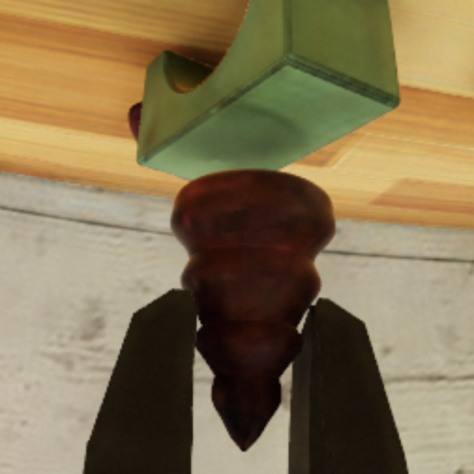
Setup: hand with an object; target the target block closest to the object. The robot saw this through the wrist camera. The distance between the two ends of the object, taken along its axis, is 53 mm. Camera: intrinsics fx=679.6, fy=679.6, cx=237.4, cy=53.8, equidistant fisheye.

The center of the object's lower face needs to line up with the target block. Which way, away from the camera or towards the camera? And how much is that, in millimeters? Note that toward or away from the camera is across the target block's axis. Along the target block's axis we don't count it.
Away, 2 mm
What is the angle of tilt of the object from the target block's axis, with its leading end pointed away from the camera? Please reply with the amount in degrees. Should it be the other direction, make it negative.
0
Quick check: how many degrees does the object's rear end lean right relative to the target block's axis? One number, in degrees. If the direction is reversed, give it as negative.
-1
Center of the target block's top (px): (256, 140)
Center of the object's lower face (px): (254, 191)
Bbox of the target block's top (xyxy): [133, 58, 405, 194]
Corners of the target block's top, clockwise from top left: (133, 166), (286, 58), (405, 106), (236, 194)
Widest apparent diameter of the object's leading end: 146 px
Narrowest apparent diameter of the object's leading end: 52 px
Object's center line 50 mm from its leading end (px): (244, 437)
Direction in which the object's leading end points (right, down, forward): [0.04, -0.84, 0.53]
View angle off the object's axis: 69°
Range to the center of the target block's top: 14.8 cm
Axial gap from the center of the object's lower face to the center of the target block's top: 13 mm
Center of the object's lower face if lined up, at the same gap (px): (255, 195)
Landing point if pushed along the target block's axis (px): (255, 136)
